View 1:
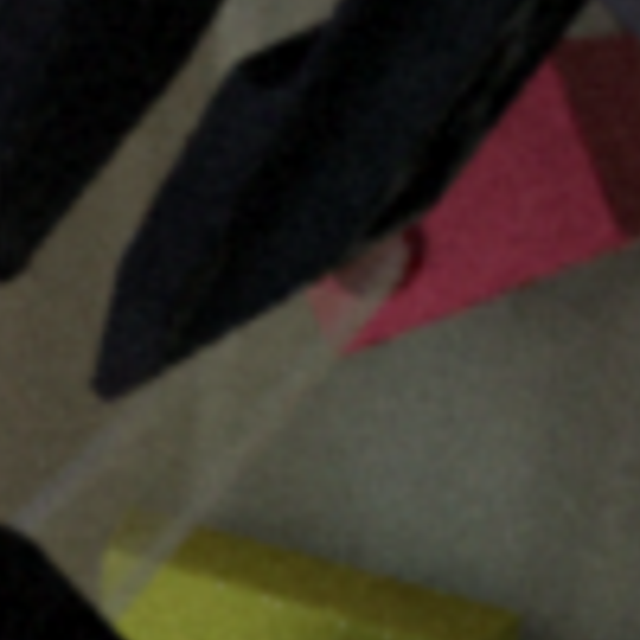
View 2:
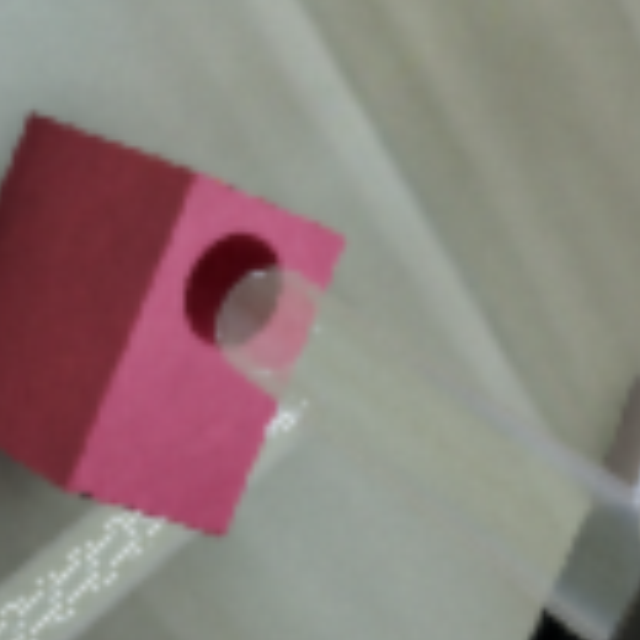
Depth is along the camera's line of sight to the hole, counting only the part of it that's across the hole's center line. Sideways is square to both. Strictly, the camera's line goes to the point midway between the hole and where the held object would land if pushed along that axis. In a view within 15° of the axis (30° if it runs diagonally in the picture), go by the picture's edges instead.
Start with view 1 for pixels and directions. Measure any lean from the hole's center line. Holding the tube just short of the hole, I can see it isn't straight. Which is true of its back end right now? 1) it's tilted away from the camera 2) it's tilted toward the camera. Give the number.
2
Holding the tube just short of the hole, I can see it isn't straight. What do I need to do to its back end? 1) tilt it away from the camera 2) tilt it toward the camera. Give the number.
1
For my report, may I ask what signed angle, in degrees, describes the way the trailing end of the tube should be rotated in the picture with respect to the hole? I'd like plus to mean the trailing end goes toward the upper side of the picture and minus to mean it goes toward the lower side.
+13°
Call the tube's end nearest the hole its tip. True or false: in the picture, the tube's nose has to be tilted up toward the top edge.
False
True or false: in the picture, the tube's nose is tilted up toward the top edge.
True
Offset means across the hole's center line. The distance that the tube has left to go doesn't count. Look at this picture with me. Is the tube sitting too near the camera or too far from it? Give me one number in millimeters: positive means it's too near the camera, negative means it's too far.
+2 mm
